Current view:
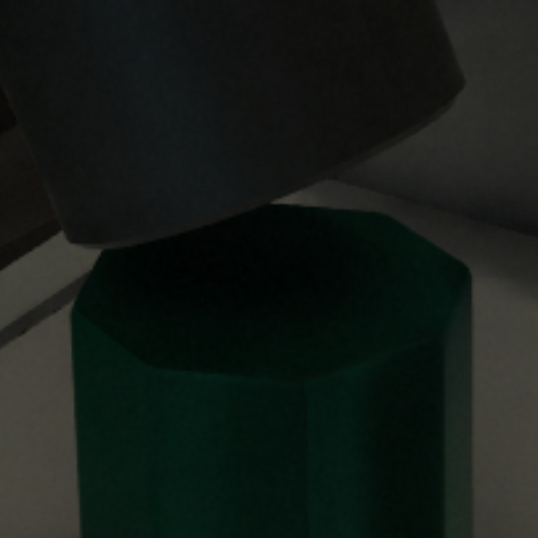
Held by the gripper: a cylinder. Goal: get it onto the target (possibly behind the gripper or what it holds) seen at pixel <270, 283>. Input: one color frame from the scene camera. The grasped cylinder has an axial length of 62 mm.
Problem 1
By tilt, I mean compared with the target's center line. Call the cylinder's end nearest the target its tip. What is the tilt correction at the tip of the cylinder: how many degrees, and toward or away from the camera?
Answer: 16° away from the camera
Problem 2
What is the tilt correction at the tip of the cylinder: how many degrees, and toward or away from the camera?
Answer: 16° away from the camera
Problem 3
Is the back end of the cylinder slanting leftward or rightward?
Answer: It slants leftward.
